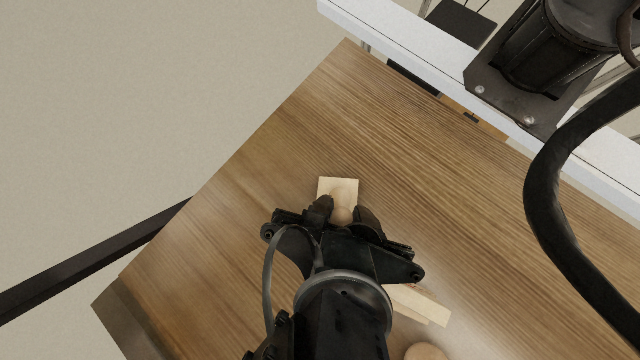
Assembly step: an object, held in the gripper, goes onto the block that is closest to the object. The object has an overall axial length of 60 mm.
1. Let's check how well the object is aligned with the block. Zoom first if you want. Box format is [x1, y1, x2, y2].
[290, 130, 400, 240]
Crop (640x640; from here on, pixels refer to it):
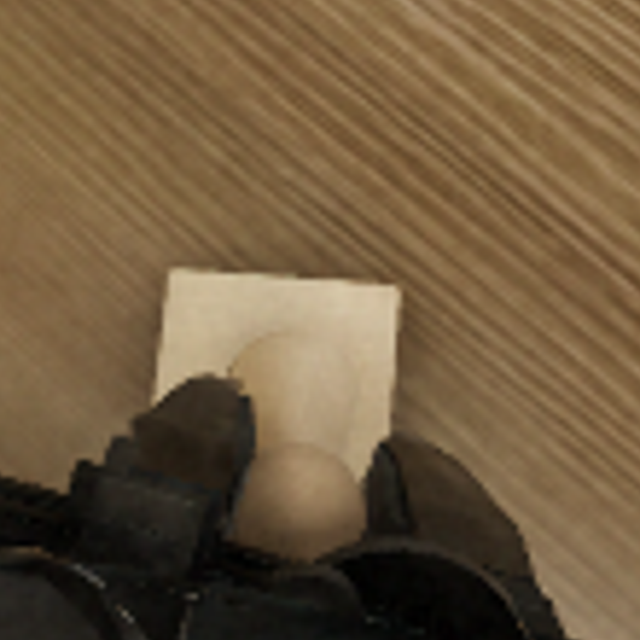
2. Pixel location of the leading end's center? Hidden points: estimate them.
[293, 392]
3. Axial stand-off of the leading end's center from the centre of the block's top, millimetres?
Hard to tell from nearly end-on: roughly 0 to 23 mm. A look from the side would settle it.
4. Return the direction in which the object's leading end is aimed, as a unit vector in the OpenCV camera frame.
[0.09, -0.27, 0.96]
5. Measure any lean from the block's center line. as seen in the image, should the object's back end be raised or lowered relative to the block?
it should be raised.
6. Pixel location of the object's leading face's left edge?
[226, 393]
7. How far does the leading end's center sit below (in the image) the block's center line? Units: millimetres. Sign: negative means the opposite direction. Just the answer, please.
+2
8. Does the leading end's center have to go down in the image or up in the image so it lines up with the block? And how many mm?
up, 2 mm
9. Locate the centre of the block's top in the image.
[272, 387]
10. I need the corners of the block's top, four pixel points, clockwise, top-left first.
[167, 266], [400, 285], [383, 515], [142, 490]
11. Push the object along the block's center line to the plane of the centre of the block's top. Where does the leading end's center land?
[293, 398]
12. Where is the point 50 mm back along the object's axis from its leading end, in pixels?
[294, 513]
